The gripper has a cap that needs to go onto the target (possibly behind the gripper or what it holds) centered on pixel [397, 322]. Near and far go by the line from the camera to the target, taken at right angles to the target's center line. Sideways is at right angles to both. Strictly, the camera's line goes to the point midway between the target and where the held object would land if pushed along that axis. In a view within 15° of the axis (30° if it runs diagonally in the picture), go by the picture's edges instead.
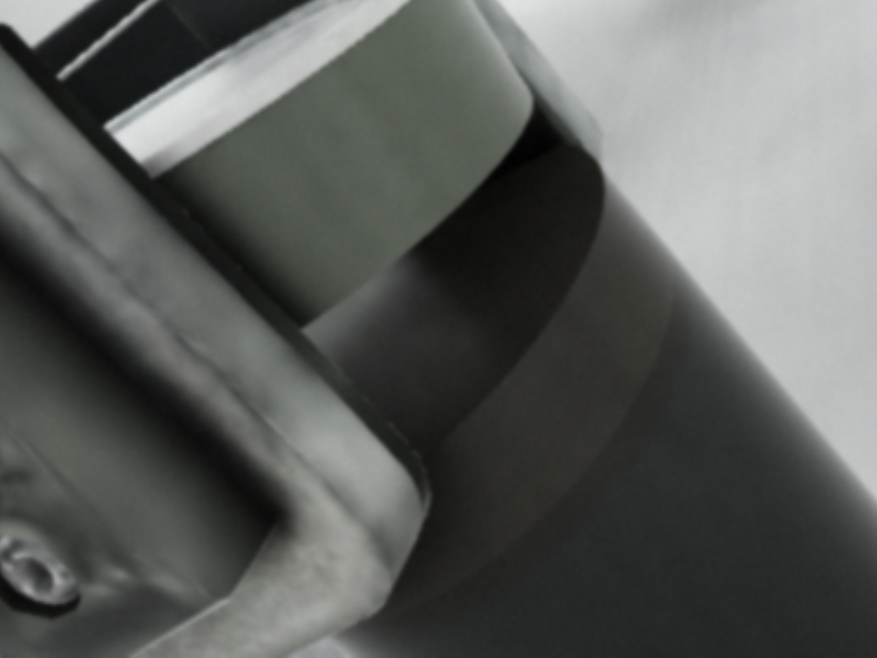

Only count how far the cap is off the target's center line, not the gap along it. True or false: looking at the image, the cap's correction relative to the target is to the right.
True

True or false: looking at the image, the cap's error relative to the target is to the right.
False

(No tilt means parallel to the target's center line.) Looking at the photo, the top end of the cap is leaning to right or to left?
right

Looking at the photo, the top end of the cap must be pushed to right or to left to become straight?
left

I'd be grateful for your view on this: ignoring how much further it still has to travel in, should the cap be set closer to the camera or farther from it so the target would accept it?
farther

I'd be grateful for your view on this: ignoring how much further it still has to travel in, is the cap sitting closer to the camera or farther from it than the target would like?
closer

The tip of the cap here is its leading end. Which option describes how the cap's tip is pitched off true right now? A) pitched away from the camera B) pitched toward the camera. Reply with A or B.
B
